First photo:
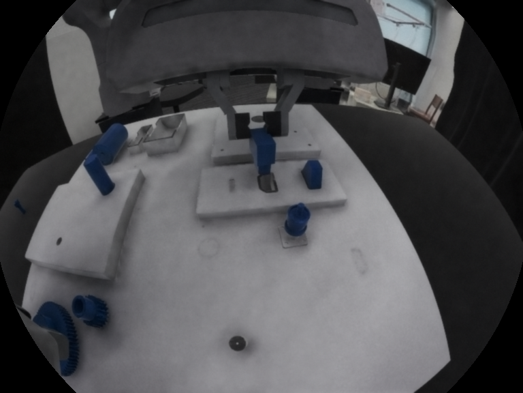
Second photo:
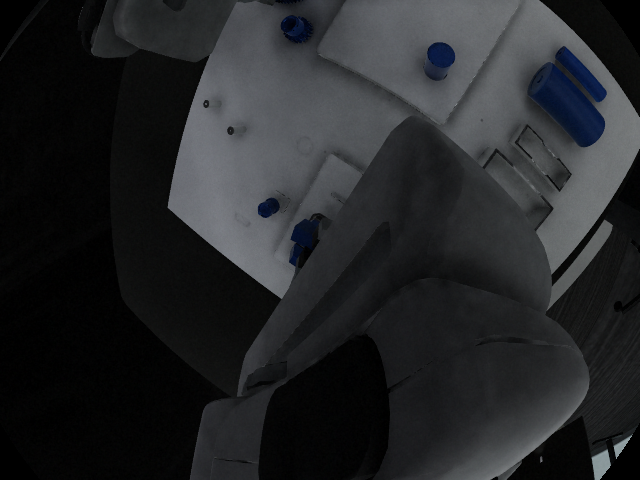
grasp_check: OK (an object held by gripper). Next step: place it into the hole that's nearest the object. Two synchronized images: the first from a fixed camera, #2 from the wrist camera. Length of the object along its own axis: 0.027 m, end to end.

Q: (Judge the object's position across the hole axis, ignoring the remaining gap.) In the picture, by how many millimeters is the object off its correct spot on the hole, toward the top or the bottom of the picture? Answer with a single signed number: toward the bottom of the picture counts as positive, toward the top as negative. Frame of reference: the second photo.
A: -3.7 mm
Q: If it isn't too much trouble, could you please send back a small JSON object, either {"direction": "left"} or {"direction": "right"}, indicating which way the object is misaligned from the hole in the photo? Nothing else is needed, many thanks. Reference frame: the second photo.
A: {"direction": "right"}
